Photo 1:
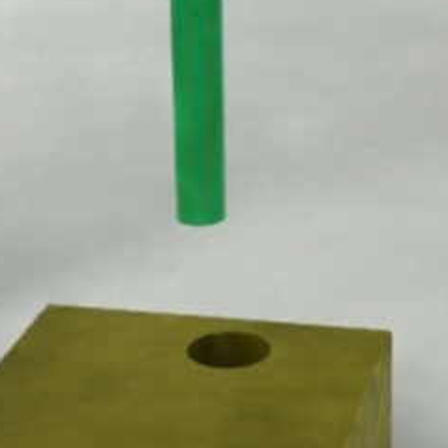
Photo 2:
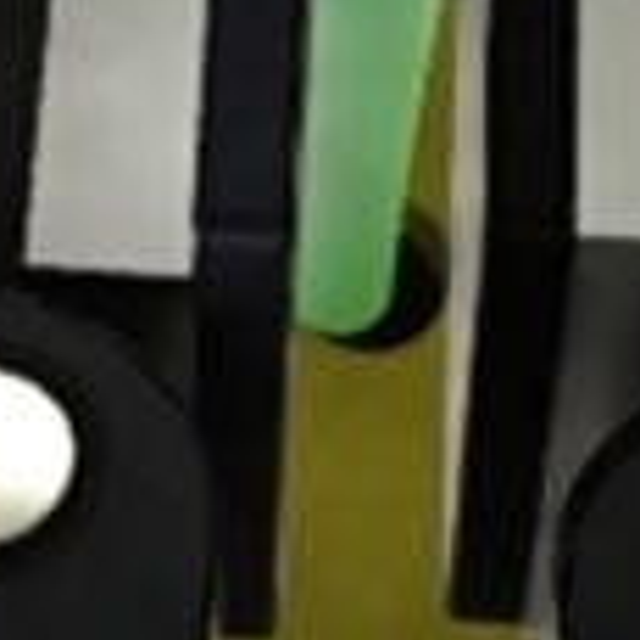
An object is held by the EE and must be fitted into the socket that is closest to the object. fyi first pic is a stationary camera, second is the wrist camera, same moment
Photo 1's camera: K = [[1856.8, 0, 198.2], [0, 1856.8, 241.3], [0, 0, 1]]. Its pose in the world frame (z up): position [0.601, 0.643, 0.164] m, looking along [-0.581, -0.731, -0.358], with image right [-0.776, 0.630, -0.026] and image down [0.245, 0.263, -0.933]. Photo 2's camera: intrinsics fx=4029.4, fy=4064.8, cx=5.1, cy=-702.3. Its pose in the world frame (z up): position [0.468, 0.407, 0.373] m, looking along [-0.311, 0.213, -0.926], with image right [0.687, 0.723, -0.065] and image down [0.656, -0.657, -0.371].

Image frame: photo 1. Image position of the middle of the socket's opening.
(228, 349)

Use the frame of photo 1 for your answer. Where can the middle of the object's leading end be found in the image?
(201, 216)

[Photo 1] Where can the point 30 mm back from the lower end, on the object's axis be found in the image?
(195, 19)

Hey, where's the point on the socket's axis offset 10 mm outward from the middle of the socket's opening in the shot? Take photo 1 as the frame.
(227, 288)

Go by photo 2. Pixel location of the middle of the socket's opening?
(367, 269)

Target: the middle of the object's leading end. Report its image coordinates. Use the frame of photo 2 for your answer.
(336, 281)

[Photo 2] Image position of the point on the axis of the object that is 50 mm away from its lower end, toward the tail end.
(353, 161)

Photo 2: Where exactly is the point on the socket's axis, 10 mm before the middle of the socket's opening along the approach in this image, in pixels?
(369, 249)

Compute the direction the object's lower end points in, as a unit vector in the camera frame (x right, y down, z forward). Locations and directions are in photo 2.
[0.06, 0.37, 0.93]

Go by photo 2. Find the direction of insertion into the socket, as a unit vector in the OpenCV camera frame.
[0.07, 0.37, 0.93]

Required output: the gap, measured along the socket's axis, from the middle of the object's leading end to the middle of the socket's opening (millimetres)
20.4 mm

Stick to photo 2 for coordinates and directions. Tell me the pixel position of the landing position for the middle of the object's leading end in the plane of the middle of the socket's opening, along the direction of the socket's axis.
(333, 320)

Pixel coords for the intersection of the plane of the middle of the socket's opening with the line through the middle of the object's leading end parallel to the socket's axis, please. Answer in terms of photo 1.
(204, 342)

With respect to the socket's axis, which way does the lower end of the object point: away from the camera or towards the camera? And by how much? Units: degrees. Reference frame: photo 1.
Away, 1°

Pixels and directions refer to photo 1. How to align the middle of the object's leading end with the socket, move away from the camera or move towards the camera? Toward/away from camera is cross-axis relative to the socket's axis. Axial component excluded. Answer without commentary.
Towards

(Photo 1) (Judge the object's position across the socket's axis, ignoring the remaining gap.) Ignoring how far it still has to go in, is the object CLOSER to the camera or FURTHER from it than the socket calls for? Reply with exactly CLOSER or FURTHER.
FURTHER

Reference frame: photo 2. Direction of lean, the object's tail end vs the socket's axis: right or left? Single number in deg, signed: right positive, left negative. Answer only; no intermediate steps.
1

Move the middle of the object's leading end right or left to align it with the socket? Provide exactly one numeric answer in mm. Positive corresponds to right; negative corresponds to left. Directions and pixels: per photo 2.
2.8

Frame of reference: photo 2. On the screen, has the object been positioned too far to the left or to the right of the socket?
It has been positioned too far to the left.

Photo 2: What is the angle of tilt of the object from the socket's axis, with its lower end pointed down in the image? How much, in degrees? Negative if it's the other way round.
0
